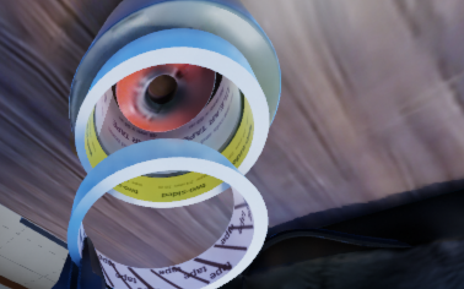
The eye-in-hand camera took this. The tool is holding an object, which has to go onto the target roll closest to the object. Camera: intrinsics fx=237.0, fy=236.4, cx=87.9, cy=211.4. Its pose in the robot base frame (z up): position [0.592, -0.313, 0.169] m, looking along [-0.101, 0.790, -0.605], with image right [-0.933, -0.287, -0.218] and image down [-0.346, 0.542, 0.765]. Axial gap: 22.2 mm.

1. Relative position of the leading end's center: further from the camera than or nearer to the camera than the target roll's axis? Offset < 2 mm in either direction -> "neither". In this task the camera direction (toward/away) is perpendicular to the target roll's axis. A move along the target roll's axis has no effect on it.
Further
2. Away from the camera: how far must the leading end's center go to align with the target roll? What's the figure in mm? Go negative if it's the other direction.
-33
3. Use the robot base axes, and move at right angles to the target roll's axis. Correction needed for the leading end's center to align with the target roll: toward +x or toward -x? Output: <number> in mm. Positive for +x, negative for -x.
14
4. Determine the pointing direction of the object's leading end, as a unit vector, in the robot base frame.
[0.05, 0.30, -0.95]
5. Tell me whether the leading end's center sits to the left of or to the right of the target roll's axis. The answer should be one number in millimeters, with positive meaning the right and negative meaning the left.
-1
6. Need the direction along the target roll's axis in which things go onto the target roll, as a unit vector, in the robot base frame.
[0.00, 0.00, -1.00]
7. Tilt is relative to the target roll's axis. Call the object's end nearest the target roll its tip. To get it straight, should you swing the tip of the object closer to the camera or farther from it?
closer
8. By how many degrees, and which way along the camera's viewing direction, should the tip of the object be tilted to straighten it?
14° toward the camera
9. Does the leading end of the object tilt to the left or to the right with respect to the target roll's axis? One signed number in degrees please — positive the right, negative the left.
-11
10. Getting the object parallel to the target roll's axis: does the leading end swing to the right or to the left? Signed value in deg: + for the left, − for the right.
-11
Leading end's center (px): [154, 219]
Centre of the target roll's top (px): [160, 150]
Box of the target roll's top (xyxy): [74, 47, 269, 207]
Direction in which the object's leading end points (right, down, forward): [0.07, -0.59, 0.81]
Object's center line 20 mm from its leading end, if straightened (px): [152, 249]
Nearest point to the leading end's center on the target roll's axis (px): [158, 178]
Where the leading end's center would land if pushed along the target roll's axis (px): [156, 192]
